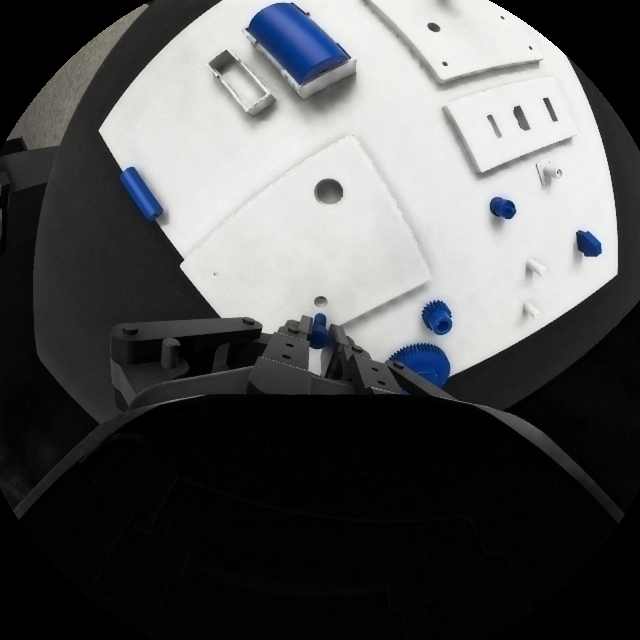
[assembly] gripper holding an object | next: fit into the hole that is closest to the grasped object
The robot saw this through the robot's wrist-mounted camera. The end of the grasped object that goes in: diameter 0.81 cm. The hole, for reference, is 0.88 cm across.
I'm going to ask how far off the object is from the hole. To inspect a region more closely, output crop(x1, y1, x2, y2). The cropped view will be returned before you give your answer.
crop(270, 280, 370, 380)
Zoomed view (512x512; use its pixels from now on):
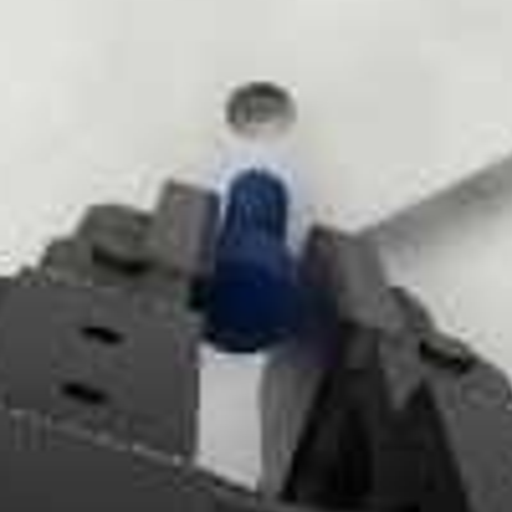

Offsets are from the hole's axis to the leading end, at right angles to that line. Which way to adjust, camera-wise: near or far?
Near.

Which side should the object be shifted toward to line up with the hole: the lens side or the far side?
the lens side

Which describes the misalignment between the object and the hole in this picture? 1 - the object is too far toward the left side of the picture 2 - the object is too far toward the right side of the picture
2

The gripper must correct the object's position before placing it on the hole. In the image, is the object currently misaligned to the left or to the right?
To the right

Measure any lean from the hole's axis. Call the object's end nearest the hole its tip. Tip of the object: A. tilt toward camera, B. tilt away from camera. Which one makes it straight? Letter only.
A

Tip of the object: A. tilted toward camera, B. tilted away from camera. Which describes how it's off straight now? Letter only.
B

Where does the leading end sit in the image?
[258, 196]

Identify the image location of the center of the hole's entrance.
[260, 113]

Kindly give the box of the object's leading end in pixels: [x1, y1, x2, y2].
[228, 169, 289, 224]

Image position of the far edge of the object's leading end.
[253, 224]

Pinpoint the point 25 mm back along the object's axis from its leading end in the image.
[241, 296]

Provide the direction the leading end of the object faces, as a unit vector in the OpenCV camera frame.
[0.08, -0.46, 0.89]

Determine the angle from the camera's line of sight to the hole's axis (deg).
28 deg

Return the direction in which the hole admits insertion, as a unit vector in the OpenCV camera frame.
[0.09, -0.52, 0.85]

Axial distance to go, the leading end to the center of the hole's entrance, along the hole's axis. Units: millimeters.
8.7 mm

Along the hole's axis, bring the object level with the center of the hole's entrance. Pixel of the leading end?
[264, 163]
